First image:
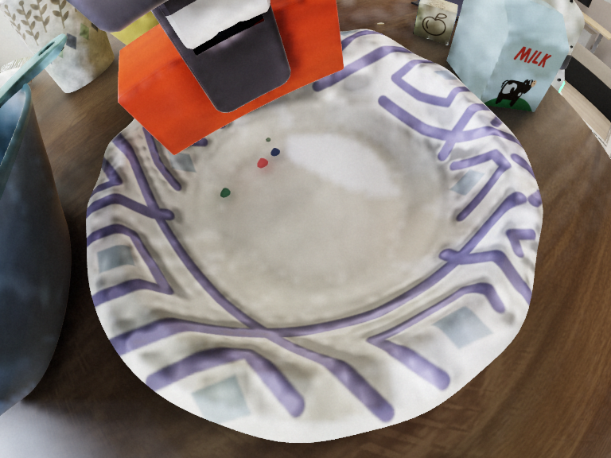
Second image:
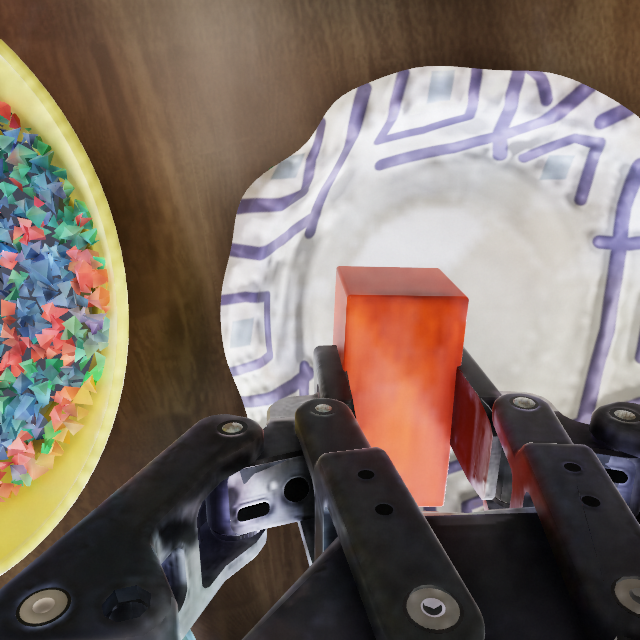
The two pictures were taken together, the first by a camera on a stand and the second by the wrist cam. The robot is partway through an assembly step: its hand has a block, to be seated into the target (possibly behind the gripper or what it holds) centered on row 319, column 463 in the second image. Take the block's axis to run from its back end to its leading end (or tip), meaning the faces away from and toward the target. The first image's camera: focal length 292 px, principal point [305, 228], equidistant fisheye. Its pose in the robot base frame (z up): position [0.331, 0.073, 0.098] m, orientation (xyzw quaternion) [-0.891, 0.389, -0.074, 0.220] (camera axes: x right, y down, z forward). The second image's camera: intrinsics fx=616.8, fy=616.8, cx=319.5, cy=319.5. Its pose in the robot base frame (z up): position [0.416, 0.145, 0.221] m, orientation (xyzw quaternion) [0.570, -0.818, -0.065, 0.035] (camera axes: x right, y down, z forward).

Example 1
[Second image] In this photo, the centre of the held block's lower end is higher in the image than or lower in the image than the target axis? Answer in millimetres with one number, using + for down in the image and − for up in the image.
+12.0

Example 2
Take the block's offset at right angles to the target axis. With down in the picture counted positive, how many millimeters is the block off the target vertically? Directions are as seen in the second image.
12.0 mm

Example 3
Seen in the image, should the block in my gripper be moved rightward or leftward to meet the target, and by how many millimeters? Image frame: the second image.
Rightward, 25.3 mm

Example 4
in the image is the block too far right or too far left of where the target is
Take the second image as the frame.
too far left

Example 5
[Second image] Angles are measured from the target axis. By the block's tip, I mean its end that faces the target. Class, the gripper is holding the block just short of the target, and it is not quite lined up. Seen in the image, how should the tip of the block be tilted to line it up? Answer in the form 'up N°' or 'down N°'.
down 11.1°

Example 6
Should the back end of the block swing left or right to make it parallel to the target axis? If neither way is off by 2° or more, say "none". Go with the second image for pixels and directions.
Left

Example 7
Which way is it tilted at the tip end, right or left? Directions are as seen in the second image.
left
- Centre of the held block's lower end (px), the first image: [243, 82]
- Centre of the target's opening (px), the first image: [312, 133]
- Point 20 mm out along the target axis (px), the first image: [310, 78]
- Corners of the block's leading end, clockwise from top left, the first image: [162, 102], [305, 29], [345, 69], [174, 157]
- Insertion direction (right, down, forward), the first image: [0.04, 0.45, 0.89]
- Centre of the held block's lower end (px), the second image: [380, 364]
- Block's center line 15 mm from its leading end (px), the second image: [390, 386]
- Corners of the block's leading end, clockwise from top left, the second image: [335, 265], [440, 266], [420, 451], [327, 452]
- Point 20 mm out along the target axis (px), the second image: [478, 330]
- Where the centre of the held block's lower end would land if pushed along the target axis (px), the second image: [378, 358]
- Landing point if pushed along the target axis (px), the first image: [248, 102]

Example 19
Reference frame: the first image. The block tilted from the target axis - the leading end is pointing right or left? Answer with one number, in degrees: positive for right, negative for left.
+9.0

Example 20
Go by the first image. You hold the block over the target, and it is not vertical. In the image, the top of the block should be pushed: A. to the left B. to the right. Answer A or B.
B
